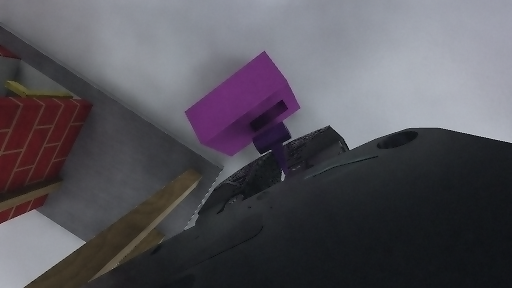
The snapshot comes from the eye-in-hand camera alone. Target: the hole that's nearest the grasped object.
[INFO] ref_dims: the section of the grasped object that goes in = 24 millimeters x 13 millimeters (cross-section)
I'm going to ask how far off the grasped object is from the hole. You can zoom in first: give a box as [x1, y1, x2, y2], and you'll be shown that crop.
[210, 60, 320, 170]
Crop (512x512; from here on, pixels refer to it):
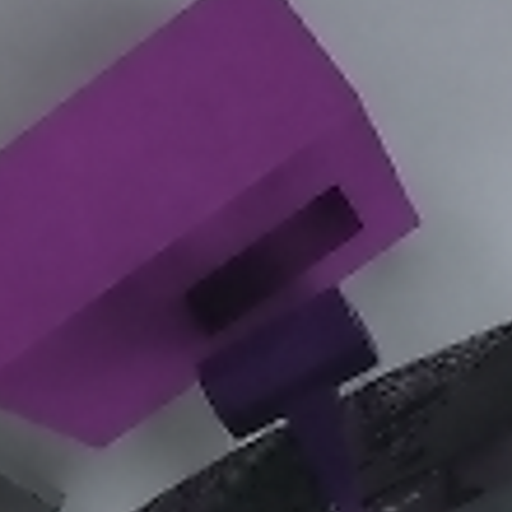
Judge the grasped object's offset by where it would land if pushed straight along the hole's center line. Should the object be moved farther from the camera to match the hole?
No
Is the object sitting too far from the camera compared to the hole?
Yes
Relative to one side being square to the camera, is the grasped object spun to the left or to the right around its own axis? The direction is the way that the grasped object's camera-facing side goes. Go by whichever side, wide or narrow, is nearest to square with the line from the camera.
Left
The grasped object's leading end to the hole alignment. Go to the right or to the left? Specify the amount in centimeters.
Right, 0.48 cm
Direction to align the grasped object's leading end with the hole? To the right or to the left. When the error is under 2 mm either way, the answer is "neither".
Right
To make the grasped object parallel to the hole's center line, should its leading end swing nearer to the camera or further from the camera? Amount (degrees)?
Further, 18°
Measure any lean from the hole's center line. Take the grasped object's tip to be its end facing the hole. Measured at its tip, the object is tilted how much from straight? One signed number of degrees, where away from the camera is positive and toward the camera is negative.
-18°
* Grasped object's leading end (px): (267, 324)
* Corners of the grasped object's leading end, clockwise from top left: (192, 365), (335, 282), (341, 285), (204, 363)
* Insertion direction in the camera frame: [-0.48, -0.79, 0.37]
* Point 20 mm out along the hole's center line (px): (341, 375)
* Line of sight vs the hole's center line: 65°
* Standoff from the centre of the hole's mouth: 0.49 cm
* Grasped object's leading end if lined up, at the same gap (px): (286, 292)
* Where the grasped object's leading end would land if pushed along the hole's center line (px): (251, 299)
